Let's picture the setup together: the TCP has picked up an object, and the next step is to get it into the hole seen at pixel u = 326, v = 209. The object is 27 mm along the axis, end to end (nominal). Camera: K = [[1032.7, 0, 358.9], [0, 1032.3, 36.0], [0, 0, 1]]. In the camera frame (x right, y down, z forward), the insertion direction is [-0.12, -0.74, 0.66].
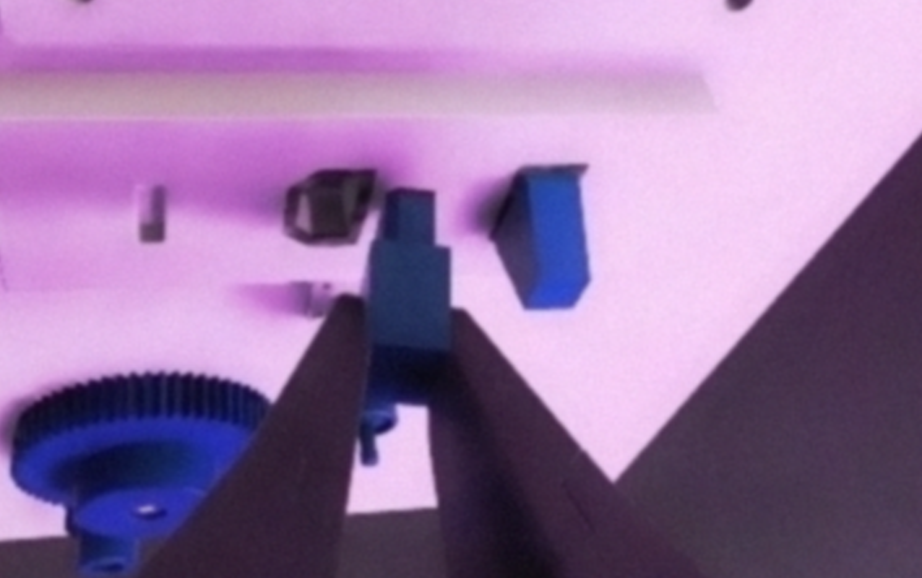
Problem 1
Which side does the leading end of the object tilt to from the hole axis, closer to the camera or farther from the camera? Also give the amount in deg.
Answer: 1° closer
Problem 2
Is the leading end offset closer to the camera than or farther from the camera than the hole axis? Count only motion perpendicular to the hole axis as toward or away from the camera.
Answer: Closer
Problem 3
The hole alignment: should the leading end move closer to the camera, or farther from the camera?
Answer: Farther
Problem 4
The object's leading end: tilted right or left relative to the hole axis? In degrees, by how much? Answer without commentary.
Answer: 10° right
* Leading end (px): x=403, y=215
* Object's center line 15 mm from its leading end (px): x=400, y=301
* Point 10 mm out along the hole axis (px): x=332, y=262
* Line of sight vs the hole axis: 58°
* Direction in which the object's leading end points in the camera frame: [0.06, -0.76, 0.65]
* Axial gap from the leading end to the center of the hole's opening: 5.7 mm
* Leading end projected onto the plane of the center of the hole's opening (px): x=398, y=185
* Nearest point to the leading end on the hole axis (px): x=329, y=239
